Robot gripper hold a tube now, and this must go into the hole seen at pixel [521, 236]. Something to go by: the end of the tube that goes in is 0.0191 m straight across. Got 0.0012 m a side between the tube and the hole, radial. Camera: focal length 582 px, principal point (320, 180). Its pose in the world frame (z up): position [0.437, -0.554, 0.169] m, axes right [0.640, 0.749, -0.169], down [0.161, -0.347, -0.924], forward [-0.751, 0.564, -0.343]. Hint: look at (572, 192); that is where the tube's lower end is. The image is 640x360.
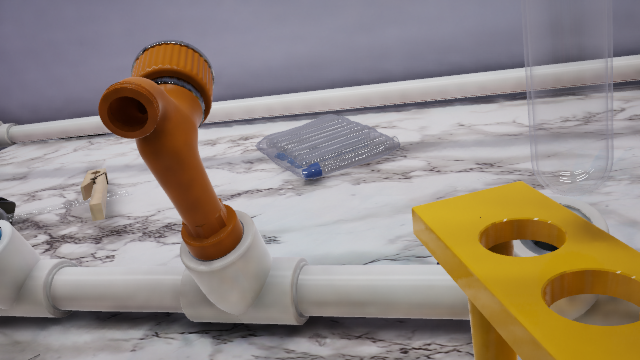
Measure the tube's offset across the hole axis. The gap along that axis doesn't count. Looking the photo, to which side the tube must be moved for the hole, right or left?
Left
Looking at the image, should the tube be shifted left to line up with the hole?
Yes
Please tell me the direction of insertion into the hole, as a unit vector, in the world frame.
[0.00, 0.00, -1.00]
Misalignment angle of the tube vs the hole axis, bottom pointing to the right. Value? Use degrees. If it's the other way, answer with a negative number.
1
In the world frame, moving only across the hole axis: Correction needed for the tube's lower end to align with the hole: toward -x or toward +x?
-x
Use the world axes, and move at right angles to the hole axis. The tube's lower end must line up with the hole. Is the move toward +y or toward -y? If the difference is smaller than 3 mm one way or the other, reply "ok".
-y
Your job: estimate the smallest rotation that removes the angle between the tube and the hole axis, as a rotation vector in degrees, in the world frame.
[-1, 0, 0]
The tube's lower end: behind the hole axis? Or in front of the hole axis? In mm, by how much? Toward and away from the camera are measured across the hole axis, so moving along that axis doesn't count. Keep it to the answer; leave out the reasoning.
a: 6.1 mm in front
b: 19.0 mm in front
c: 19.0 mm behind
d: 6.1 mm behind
d
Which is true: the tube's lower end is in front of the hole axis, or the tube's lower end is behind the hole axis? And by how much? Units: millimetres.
Behind, 6.1 mm
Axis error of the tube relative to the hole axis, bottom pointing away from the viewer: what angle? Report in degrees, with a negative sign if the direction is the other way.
1
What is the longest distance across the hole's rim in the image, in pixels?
87 px
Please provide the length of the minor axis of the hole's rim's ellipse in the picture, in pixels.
38 px
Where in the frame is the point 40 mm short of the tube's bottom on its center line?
(566, 41)
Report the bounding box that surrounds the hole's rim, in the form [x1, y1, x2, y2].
[479, 218, 566, 256]
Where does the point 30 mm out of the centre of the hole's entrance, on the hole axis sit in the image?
(515, 129)
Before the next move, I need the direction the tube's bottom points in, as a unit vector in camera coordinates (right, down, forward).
[0.19, 0.92, 0.36]
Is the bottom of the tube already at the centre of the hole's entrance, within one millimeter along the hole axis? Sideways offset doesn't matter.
No
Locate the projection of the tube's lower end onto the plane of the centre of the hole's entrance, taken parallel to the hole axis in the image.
(573, 225)
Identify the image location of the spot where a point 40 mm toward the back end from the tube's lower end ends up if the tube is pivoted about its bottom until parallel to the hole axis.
(569, 40)
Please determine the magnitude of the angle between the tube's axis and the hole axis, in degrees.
1°
